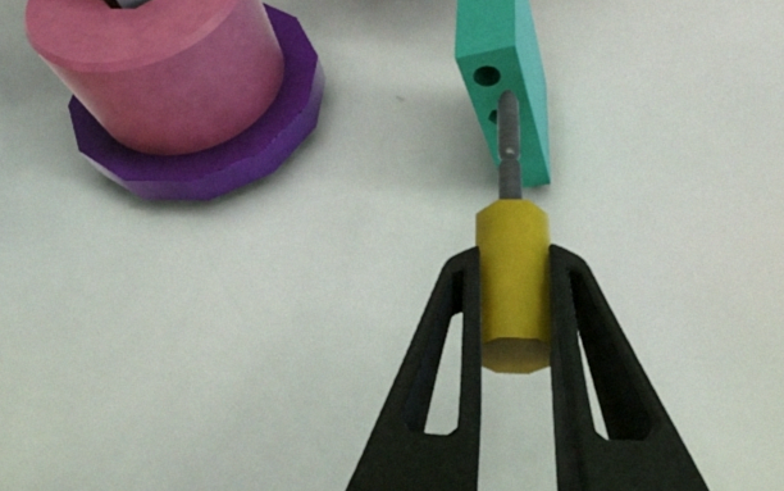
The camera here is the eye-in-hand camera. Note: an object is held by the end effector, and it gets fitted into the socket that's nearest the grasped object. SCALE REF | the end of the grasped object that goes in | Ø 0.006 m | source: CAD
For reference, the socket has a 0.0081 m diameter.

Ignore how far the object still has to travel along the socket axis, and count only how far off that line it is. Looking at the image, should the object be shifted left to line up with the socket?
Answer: Yes
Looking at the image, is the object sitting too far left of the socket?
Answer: No
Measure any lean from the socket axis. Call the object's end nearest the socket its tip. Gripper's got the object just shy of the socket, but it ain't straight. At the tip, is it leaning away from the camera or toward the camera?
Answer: Away
